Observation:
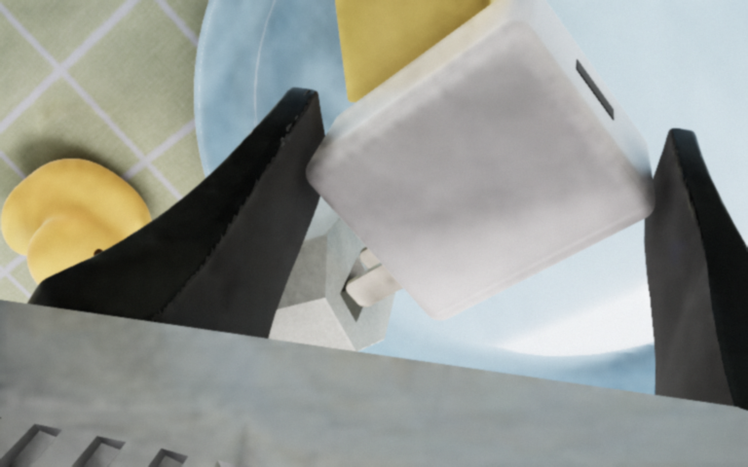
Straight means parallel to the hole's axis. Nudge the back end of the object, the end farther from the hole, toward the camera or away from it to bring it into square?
Away from it

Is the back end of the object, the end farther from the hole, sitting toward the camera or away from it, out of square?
Toward the camera

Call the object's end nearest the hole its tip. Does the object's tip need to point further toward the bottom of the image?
No

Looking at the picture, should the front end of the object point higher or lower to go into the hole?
higher

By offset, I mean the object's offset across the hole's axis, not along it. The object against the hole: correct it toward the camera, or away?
away

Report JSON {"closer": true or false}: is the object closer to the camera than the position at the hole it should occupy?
{"closer": true}

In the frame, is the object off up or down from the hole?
up
